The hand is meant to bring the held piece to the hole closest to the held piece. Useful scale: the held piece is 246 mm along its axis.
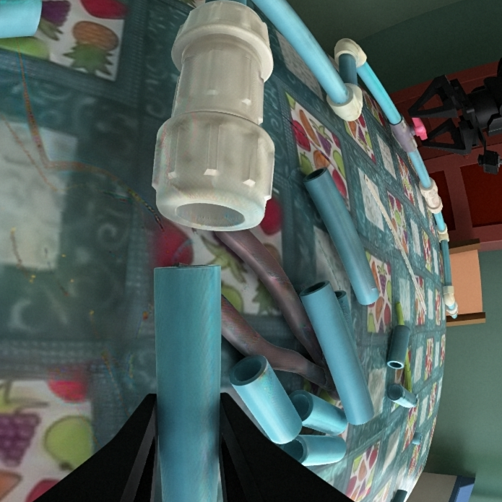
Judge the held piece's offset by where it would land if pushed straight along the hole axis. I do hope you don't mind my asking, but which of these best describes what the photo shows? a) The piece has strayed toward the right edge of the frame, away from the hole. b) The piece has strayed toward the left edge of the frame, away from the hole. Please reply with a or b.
b
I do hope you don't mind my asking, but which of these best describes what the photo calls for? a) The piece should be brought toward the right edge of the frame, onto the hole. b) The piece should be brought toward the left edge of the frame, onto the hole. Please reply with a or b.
a
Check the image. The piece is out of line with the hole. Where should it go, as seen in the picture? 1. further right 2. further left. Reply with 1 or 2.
1
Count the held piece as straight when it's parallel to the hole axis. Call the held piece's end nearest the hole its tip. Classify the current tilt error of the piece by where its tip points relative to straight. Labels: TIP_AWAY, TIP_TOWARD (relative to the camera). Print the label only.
TIP_TOWARD
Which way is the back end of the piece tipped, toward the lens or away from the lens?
Away from the lens
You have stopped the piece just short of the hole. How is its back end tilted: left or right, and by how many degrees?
Right, 7°
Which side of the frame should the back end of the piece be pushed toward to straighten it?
Left
